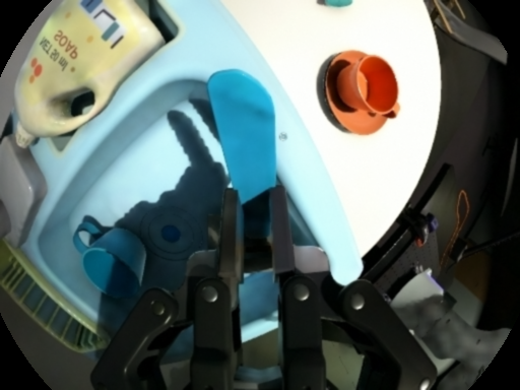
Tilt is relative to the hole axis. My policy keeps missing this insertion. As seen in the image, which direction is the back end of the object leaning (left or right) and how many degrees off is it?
Left, 9.3 degrees
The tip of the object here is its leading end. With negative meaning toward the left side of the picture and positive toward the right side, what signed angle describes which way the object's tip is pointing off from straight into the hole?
+9.3°
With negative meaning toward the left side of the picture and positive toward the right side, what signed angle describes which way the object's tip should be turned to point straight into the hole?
-9.3°
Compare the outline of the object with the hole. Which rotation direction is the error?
Clockwise
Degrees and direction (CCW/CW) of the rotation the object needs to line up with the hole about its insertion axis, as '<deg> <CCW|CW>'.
5.3 CCW
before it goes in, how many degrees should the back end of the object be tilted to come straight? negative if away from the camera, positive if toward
-8.9°
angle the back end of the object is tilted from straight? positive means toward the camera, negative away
+8.9°
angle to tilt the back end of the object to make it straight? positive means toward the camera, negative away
-8.9°
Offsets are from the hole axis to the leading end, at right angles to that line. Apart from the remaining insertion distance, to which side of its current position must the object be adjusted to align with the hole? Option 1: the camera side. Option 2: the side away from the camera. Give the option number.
1
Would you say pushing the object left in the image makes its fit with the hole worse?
Yes
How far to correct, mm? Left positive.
-3 mm
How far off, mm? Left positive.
3 mm
